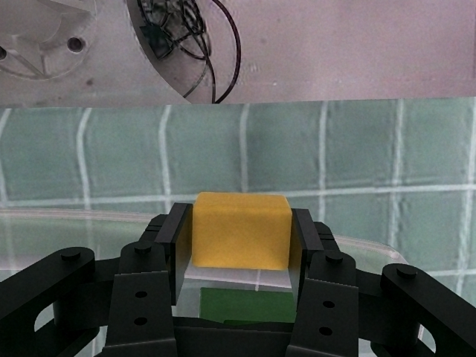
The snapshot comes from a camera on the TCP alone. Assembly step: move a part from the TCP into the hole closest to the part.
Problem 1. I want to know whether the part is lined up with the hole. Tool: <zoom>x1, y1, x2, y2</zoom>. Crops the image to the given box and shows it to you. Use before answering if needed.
<zoom>80, 67, 370, 357</zoom>
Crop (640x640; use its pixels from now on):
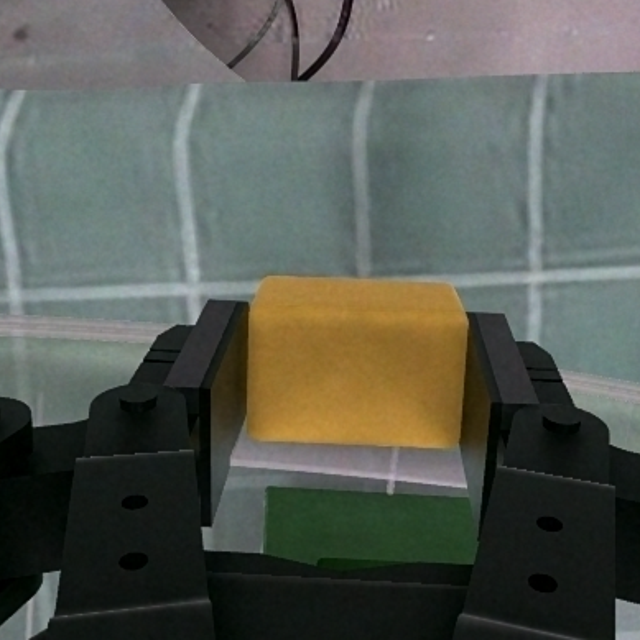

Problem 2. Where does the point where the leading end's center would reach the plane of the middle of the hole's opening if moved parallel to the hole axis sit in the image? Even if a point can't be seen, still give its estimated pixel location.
(335, 586)

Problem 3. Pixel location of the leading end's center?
(352, 421)

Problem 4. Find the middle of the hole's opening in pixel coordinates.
(417, 595)

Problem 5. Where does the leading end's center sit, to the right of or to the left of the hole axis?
Left

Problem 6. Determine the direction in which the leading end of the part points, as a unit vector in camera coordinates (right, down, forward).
[-0.04, 0.98, 0.20]

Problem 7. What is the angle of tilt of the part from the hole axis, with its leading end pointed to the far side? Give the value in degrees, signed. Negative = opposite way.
1

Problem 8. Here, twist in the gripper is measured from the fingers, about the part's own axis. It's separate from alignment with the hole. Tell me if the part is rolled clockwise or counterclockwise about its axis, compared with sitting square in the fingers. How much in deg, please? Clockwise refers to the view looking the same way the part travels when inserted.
1° counterclockwise

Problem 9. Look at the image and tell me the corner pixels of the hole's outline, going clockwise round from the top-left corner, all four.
(316, 557), (500, 566), (531, 639), (320, 630)

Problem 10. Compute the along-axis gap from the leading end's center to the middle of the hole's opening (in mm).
32.6

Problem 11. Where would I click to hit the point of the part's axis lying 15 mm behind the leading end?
(356, 341)

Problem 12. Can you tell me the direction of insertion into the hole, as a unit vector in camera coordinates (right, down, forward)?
[-0.10, 0.98, 0.19]

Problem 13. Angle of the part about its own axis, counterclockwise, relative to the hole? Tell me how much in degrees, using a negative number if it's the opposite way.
-4

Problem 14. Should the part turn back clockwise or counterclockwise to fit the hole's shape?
counterclockwise

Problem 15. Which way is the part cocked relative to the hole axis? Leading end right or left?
Right

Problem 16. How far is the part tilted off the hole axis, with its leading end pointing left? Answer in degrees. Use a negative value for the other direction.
-3

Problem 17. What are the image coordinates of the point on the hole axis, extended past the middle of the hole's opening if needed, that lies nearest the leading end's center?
(437, 431)

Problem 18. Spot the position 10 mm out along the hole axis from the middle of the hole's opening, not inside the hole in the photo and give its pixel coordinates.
(423, 546)

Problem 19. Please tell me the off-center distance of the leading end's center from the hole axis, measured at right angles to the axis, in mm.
15.2
